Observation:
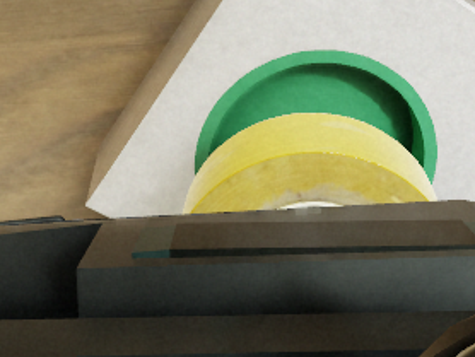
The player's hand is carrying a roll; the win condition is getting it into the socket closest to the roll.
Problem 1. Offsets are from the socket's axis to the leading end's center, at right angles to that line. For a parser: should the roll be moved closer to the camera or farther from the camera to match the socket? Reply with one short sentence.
It should be moved farther from the camera.

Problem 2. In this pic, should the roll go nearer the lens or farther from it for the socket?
Farther

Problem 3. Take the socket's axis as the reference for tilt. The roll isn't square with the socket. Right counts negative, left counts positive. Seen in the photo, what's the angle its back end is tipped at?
6°

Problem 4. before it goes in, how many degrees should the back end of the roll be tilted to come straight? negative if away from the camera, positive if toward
-3°

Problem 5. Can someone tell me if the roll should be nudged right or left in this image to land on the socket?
It should be nudged right.

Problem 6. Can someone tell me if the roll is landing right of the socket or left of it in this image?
It's landing left of it.

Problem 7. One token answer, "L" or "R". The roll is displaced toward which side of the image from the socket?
L
